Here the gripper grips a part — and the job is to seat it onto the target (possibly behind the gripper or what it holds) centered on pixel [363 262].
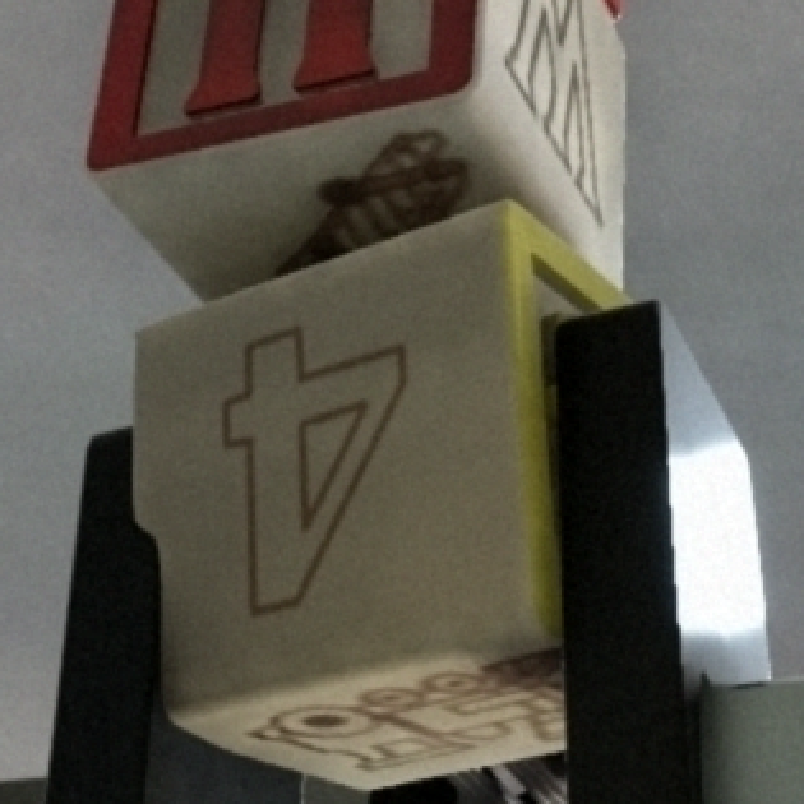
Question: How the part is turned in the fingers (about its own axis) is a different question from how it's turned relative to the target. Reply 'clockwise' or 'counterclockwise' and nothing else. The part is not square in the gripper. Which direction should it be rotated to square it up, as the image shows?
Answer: clockwise
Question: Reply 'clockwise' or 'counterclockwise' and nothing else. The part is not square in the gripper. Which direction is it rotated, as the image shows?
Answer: counterclockwise
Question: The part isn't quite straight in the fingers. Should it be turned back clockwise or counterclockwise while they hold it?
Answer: It should be turned back clockwise, 8 degrees.
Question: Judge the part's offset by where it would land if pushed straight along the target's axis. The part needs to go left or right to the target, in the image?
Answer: Left
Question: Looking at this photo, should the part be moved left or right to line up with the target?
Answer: It should be moved left.
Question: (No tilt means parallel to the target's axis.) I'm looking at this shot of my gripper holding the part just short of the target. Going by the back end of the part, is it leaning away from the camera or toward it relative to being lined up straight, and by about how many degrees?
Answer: Away from the camera, 6°
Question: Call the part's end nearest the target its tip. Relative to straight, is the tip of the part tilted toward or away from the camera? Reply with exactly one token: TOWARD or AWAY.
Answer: TOWARD
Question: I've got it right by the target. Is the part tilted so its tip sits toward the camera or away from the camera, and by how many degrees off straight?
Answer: Tip toward the camera, 6°
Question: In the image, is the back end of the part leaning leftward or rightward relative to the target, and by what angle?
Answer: Rightward, 7°
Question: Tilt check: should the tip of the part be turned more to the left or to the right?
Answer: right
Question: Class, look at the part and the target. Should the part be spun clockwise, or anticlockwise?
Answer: clockwise
